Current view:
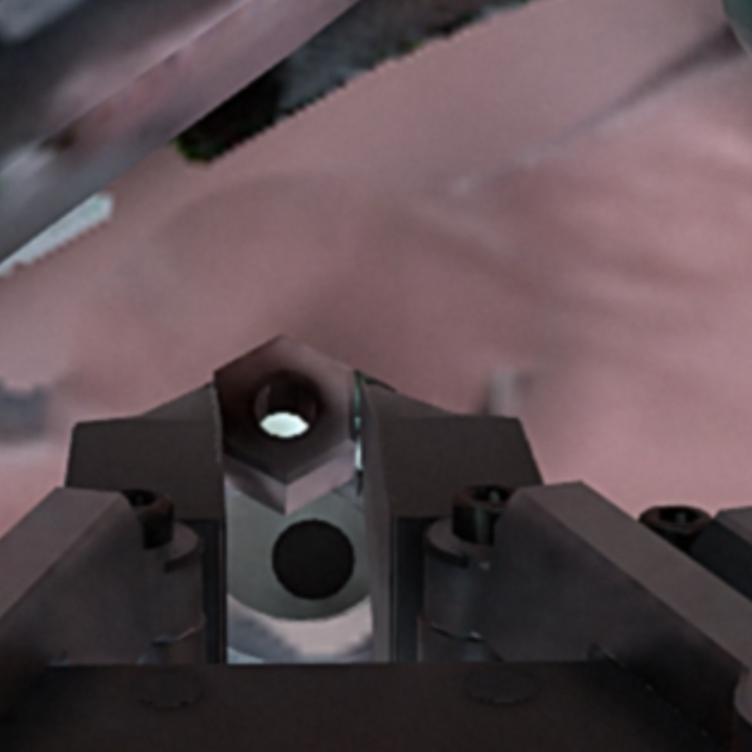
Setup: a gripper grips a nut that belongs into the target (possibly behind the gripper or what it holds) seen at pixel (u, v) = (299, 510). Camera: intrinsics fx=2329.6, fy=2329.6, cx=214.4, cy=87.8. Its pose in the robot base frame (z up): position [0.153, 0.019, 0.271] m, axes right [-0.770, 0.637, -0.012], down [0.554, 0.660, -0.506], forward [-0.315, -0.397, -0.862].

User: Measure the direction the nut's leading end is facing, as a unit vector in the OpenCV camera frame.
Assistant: [0.01, 0.51, 0.86]
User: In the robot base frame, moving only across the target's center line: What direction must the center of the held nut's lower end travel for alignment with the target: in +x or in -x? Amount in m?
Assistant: 0.0036 m -x
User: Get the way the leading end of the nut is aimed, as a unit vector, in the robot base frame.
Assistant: [0.01, 0.00, -1.00]
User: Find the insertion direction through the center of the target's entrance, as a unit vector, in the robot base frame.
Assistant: [0.00, 0.00, -1.00]
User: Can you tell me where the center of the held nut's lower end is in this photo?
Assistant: (283, 443)
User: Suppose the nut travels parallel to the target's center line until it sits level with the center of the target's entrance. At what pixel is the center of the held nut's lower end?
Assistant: (279, 536)
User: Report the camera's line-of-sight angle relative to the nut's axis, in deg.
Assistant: 22
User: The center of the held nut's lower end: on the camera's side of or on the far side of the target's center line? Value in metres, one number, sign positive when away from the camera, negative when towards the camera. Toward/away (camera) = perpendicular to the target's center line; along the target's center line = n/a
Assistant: -0.0031
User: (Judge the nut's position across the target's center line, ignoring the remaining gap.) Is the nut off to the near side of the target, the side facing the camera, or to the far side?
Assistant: near
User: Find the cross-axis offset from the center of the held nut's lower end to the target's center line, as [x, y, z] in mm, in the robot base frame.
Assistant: [-3.6, -0.9, 0.0]
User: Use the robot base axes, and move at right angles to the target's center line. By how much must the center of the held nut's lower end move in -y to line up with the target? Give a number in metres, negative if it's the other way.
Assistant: 0.0009
